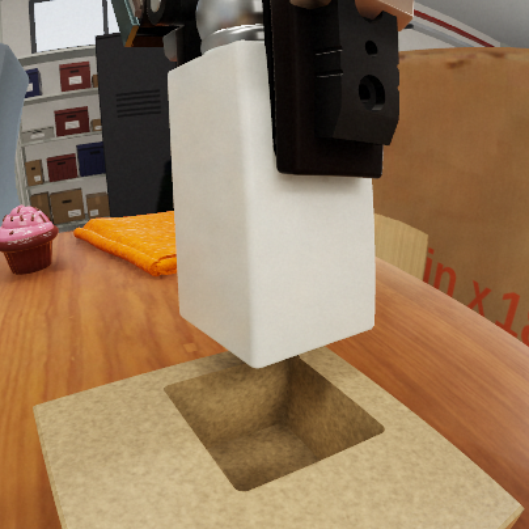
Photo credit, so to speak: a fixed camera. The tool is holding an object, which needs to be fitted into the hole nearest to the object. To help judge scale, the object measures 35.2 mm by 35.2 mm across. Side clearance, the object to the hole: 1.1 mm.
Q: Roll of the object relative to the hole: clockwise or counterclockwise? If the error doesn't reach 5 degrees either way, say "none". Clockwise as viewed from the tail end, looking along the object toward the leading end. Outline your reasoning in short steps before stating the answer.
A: Across its leading end, its midline runs from [210, 340] to [327, 305]
Matched to the hole, that would run from [209, 339] to [329, 306]
So it's rolled about 2° counterclockwise
=> none
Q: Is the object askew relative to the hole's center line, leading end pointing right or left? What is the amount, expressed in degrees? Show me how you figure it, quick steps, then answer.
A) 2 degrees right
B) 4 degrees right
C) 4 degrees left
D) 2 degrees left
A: Leading end at [274, 320]
50 mm back along its center line: [263, 107]
If it were straight, that would be at [281, 107]
The difference has a component of 17.4 px left
At about 4.92 px/mm, that's 17.4 / 4.92 = 3.5 mm
Its tail end leans asin(3.5 / 50) = 4° that way, so its leading end points right
=> B
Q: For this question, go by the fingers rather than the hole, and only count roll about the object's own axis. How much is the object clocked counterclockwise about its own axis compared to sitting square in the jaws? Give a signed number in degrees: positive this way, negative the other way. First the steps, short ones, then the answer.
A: Across its leading end, its midline runs from [210, 340] to [327, 305]
Square in the fingers, that would run from [210, 339] to [328, 305]
So it's rolled about 1° counterclockwise
=> 1
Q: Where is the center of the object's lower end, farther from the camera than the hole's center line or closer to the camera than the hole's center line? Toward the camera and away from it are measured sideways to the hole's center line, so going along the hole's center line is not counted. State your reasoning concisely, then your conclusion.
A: Leading end at [274, 320], hole at [271, 407]
Gap along the axis ≈ 12.1 mm
Pushed straight in, it lands at [271, 363]
Its miss has a component of 43.5 px farther from the camera
Scale that way ≈ 2.33 px/mm
Offset = 43.5 / 2.33 = 18.7 mm
=> Farther
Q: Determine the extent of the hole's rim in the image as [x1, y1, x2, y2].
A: [161, 351, 388, 494]
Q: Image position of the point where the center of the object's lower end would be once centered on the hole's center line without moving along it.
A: [275, 360]
